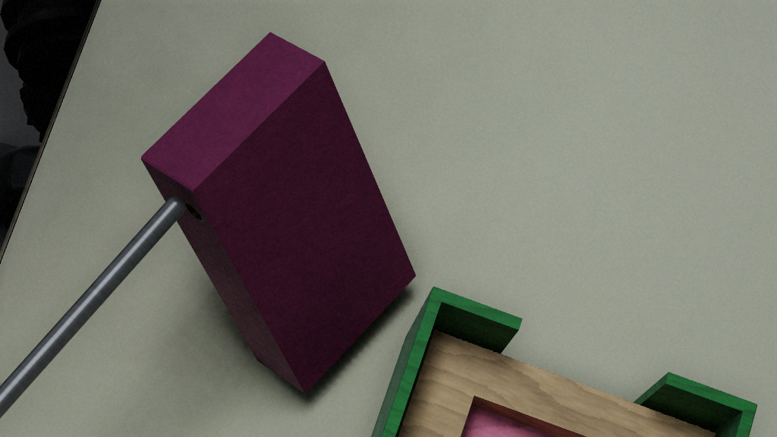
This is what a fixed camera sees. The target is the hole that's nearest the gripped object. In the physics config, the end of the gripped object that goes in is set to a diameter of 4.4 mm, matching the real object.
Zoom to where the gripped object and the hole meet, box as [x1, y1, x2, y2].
[60, 150, 250, 340]
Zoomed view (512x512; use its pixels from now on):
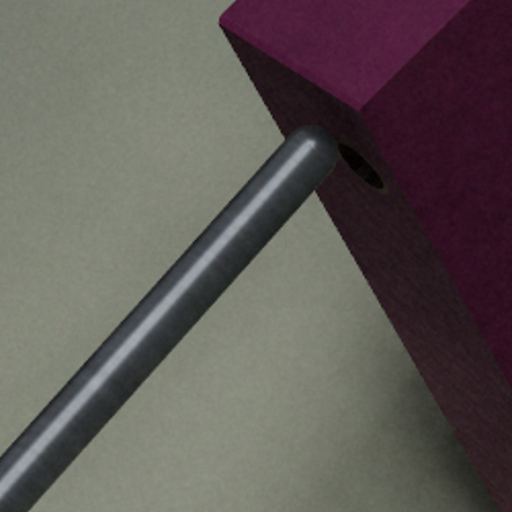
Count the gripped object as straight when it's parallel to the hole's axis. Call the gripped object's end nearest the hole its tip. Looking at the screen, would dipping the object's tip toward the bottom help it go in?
Yes
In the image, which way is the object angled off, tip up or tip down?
Tip up
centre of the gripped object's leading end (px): (328, 133)
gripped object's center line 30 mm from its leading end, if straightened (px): (60, 397)
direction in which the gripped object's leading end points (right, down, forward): [0.60, -0.72, 0.36]
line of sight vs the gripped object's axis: 73°
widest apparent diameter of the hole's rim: 63 px
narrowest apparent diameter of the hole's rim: 16 px
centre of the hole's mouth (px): (360, 166)
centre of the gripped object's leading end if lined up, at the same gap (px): (347, 179)
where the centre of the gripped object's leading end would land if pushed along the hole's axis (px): (341, 119)
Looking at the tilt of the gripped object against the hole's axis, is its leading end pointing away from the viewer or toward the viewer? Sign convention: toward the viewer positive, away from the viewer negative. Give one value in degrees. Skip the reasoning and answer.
-3
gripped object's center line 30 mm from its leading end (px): (80, 410)
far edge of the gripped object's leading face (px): (323, 138)
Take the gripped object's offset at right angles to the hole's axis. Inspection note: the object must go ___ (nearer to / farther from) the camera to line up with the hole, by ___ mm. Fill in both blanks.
Farther from, 6.3 mm
